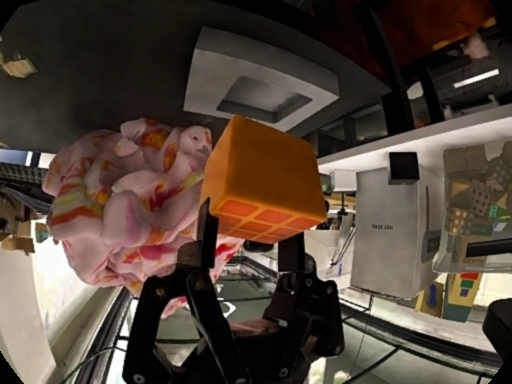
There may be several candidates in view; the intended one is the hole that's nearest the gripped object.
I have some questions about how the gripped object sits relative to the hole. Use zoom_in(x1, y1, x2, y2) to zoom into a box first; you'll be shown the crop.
zoom_in(120, 30, 410, 320)
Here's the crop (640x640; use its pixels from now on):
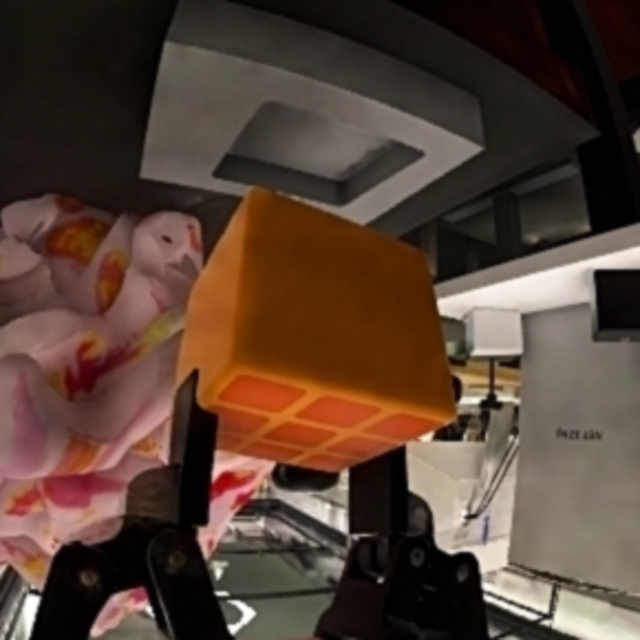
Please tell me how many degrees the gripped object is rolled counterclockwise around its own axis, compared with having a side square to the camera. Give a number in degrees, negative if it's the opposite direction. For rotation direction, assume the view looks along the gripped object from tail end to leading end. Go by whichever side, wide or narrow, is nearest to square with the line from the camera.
-21
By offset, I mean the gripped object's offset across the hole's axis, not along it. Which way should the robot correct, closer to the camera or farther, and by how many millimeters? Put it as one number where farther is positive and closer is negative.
+5.7 mm
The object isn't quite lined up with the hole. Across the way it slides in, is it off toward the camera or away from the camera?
toward
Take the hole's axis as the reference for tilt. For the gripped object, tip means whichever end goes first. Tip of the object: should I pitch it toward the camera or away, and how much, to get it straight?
Toward, 23°
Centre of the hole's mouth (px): (311, 162)
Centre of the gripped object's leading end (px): (301, 268)
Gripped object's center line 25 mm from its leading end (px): (296, 334)
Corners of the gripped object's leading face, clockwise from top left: (240, 177), (425, 248), (342, 333), (193, 289)
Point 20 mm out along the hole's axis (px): (307, 211)
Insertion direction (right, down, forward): [0.07, -0.99, 0.12]
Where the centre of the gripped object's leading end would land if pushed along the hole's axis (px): (310, 154)
